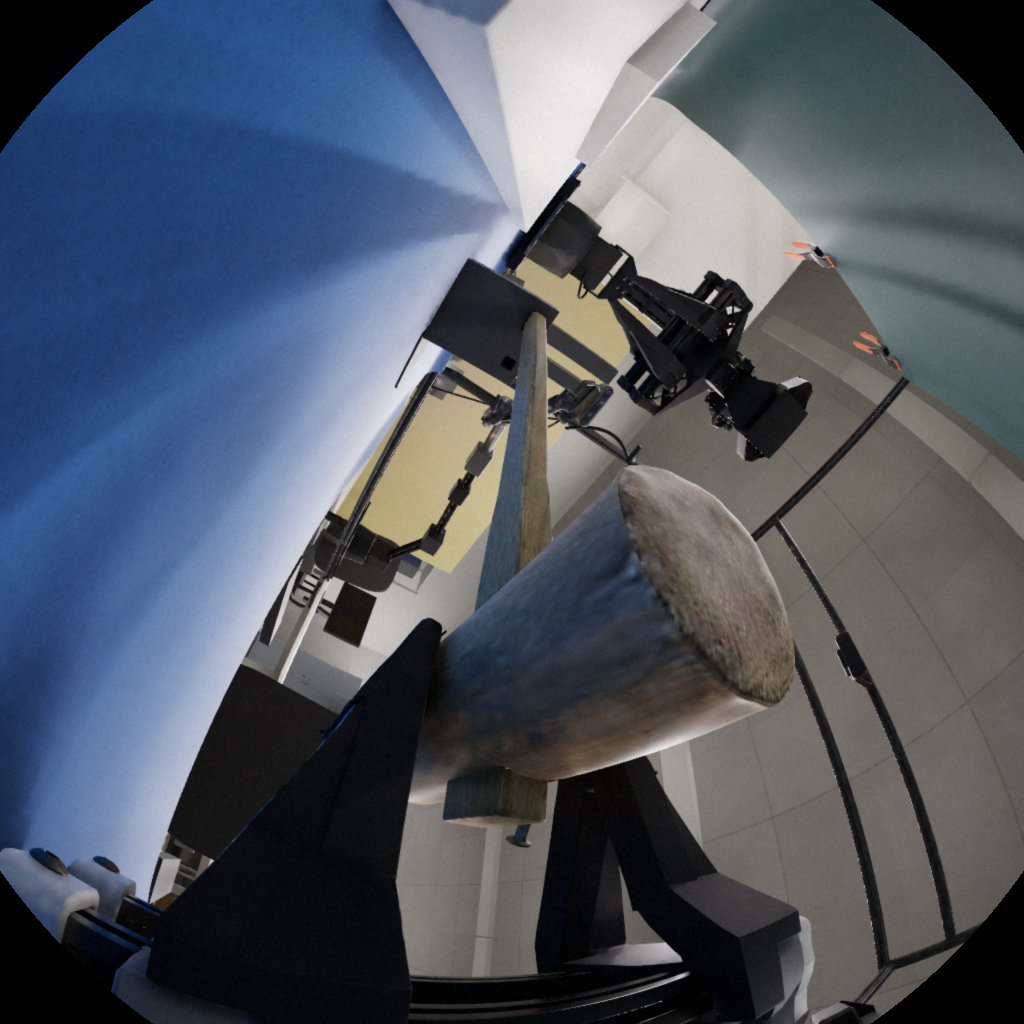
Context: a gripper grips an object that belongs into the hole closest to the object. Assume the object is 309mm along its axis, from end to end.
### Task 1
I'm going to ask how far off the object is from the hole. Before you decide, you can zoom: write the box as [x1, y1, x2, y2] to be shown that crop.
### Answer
[490, 270, 590, 370]
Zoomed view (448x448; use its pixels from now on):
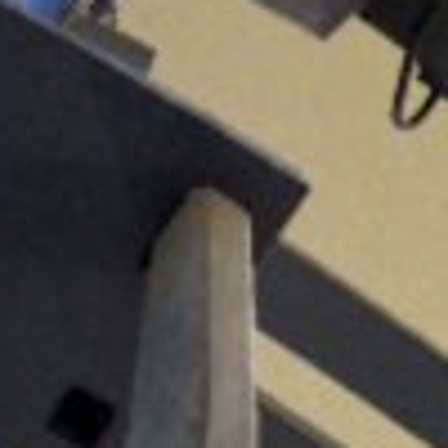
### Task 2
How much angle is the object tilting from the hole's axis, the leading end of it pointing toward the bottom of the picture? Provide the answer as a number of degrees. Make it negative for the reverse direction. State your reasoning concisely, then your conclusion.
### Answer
Leading end at (201, 237)
50 mm back along its center line: (194, 337)
If it were straight, that would be at (211, 285)
The difference has a component of 53.4 px toward the bottom of the picture
At about 6.79 px/mm, that's 53.4 / 6.79 = 7.9 mm
Its back end leans asin(7.9 / 50) = 9° that way, so its leading end points toward the top of the picture
So: -9
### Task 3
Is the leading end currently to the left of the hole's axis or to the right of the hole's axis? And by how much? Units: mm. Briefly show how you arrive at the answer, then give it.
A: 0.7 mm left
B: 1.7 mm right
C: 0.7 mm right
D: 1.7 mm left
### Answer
Leading end at (201, 237), hole at (190, 251)
Gap along the axis ≈ 4.0 mm
Pushed straight in, it lands at (201, 234)
Its miss has a component of 10.4 px to the right
Scale that way ≈ 5.99 px/mm
Offset = 10.4 / 5.99 = 1.7 mm
So: B
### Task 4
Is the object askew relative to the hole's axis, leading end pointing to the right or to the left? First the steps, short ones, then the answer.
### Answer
Leading end at (201, 237)
50 mm back along its center line: (194, 337)
If it were straight, that would be at (211, 285)
The difference has a component of 15.9 px to the left
At about 7.08 px/mm, that's 15.9 / 7.08 = 2.2 mm
Its back end leans asin(2.2 / 50) = 3° that way, so its leading end points to the right
So: Right
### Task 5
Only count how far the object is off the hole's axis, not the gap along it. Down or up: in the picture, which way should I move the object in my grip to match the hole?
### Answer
down
